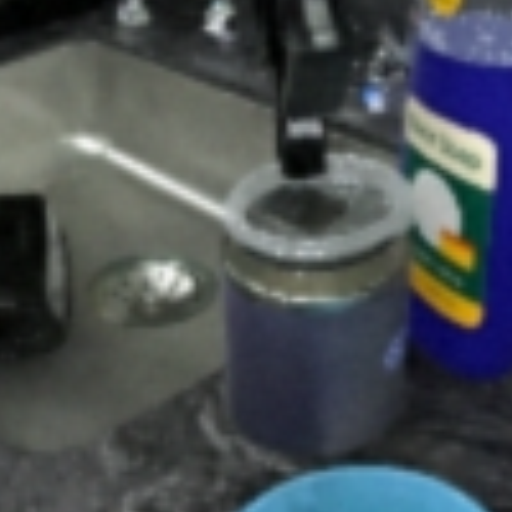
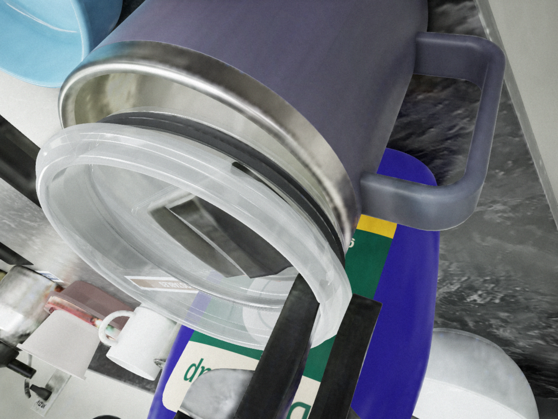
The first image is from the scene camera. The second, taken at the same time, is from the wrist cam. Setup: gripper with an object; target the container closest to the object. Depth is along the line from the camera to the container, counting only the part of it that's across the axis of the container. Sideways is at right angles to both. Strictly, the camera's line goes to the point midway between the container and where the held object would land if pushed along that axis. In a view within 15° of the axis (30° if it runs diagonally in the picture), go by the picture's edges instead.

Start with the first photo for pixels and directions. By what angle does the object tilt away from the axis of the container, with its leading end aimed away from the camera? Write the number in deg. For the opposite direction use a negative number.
-1
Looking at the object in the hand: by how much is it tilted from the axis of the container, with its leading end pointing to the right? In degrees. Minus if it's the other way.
3
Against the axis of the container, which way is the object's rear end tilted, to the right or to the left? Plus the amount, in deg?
left, 3 degrees
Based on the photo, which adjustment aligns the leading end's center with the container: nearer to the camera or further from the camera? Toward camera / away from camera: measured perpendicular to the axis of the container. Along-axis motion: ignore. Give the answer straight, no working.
nearer
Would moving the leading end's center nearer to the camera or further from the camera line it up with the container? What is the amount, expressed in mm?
nearer, 6.6 mm
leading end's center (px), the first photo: (320, 230)
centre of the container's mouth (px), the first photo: (317, 243)
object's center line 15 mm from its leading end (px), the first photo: (318, 202)
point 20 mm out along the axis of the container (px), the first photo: (317, 206)
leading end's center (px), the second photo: (213, 218)
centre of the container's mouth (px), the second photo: (198, 197)
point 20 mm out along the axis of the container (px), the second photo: (161, 254)
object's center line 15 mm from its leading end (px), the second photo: (188, 260)
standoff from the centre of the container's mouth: 3.3 mm
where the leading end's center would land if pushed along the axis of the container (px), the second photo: (218, 209)
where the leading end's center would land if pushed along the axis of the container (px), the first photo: (320, 236)
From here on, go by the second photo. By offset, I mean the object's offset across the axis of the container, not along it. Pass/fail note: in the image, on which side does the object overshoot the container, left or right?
Right
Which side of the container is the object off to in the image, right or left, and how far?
Right, 6.8 mm
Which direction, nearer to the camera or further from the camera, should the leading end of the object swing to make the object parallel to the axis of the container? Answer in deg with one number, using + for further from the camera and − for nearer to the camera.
-3
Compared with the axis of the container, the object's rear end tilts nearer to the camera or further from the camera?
nearer
